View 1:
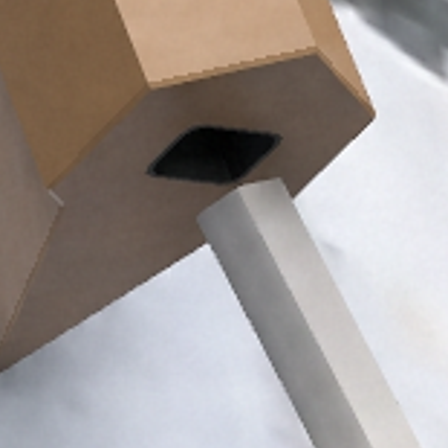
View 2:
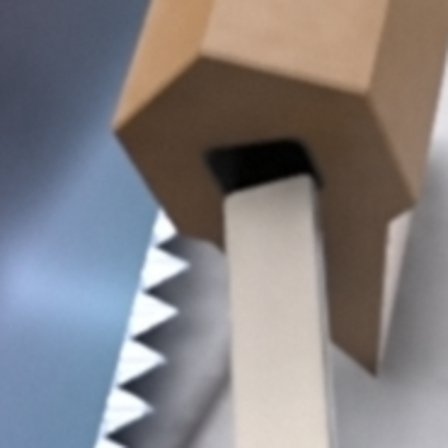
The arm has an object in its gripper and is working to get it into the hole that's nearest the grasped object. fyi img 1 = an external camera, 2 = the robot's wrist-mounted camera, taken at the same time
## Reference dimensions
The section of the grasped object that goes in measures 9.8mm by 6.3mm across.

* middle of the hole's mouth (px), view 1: (214, 155)
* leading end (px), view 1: (236, 193)
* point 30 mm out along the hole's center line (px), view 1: (317, 412)
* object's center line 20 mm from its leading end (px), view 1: (329, 371)
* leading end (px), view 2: (272, 200)
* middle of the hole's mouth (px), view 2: (263, 170)
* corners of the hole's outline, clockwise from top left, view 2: (201, 151), (299, 137), (325, 189), (230, 200)
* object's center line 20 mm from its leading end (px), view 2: (281, 354)
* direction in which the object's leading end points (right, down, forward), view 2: [-0.03, -0.88, 0.47]
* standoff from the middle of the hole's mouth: 4 mm
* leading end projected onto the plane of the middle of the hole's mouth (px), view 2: (279, 172)
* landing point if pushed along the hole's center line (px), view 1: (222, 160)
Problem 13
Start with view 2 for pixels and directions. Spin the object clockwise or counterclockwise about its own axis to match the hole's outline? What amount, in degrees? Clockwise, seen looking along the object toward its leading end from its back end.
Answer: counterclockwise, 11 degrees
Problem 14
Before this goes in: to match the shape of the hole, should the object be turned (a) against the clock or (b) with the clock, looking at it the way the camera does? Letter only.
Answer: a
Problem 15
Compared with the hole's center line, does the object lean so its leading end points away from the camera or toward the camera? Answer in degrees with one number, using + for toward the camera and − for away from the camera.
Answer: -3
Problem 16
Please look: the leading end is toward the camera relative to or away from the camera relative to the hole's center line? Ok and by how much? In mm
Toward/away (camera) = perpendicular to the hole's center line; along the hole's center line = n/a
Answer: 0 mm
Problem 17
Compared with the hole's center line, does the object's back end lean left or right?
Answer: right
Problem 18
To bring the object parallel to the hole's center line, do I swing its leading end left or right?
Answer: right
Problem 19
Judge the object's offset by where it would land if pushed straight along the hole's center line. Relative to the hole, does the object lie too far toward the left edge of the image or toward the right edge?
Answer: It lies too far toward the right edge.
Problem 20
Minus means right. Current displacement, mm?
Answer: -2 mm
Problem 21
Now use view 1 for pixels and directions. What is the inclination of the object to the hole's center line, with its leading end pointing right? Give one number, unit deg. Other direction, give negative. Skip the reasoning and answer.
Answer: -5
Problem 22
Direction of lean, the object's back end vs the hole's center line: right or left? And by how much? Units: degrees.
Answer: right, 5 degrees
